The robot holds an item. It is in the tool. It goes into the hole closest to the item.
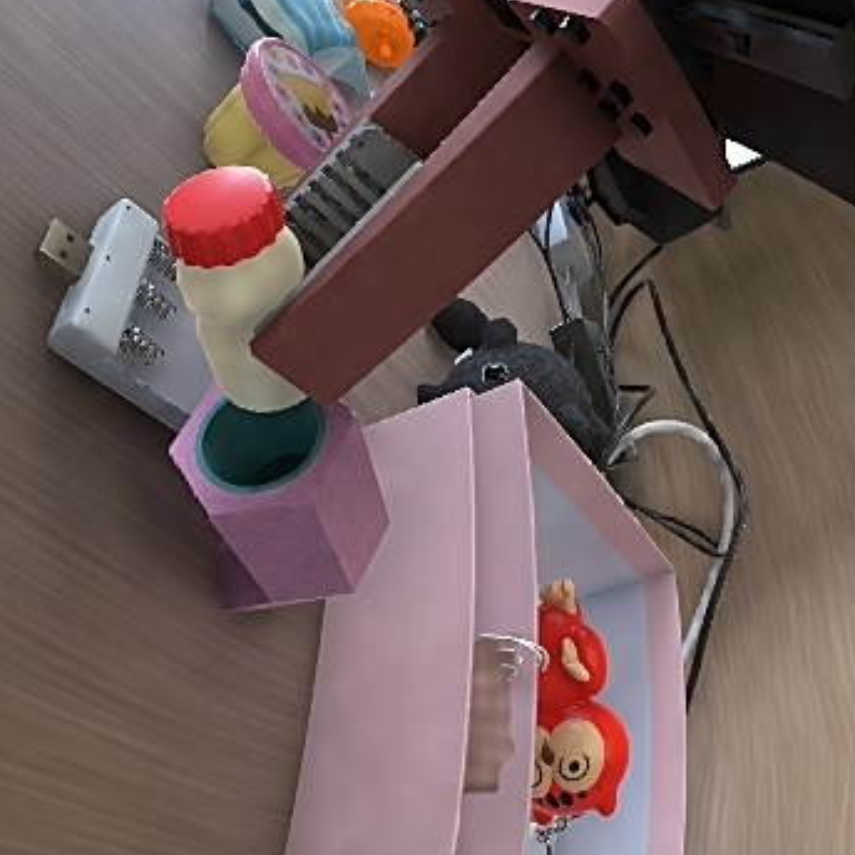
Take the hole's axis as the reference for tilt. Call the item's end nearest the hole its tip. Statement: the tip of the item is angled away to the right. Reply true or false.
false
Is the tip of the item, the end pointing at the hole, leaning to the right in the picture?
No
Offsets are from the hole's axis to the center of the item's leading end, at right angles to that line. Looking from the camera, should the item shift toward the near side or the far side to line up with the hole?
Near side
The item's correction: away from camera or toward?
Toward the camera.
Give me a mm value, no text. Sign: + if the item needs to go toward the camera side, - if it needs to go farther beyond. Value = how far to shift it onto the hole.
10.0
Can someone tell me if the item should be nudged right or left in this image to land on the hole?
It should be nudged left.
